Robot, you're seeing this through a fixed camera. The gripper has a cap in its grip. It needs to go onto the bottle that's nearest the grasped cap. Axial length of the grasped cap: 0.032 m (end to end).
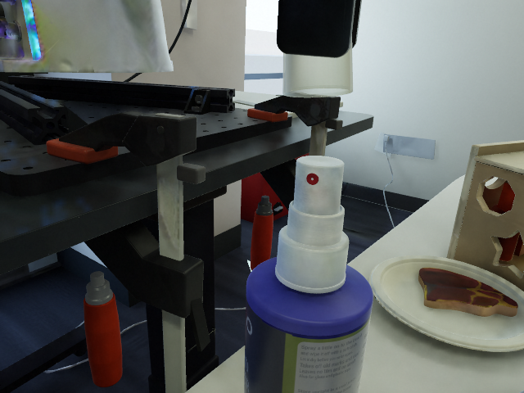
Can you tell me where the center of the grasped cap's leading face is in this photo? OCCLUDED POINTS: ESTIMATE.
[317, 92]
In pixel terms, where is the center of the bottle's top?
[320, 160]
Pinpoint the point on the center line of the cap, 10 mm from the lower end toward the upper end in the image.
[317, 62]
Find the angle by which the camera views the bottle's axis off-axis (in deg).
76°
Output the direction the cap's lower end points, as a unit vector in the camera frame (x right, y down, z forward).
[0.06, 0.93, 0.37]
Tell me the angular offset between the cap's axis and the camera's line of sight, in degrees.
83°
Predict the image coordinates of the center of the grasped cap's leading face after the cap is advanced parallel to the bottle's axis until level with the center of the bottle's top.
[312, 157]
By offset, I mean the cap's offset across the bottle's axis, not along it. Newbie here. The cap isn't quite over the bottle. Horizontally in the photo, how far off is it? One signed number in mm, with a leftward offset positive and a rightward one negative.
+3.1 mm
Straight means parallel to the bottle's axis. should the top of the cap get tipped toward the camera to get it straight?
no
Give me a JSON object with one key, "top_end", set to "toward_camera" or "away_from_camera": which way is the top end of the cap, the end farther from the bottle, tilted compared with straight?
{"top_end": "toward_camera"}
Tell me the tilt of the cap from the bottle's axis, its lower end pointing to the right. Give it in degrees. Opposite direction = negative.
+5
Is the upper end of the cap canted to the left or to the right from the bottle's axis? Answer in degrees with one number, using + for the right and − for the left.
-5
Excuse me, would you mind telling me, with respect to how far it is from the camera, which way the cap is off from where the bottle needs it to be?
Too far from the camera
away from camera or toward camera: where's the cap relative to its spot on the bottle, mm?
away from camera, 4.1 mm
